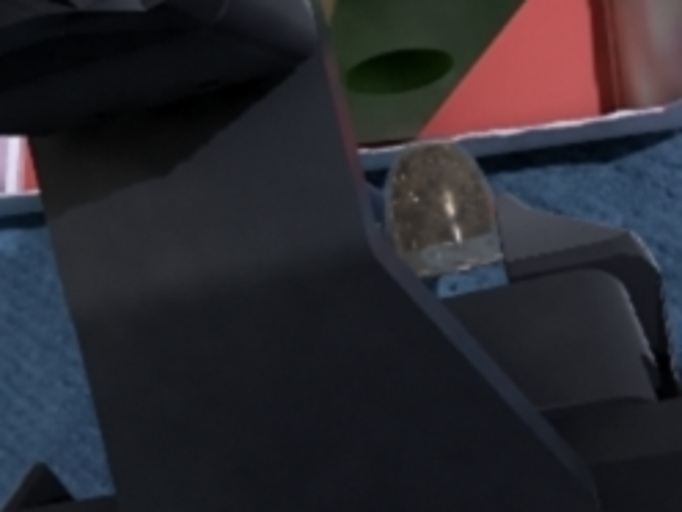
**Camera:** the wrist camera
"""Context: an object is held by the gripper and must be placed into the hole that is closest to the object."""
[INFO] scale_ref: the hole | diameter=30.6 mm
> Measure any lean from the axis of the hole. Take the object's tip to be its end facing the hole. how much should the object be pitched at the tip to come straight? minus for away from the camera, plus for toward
-6°

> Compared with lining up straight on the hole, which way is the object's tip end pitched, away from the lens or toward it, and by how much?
Toward the lens, 6°

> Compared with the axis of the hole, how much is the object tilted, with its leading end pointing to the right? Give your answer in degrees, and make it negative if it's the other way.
-2
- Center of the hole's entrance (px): [398, 73]
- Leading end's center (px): [423, 141]

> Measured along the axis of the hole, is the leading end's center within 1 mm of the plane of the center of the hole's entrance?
No
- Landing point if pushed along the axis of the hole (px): [410, 71]
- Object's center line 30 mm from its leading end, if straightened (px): [446, 252]
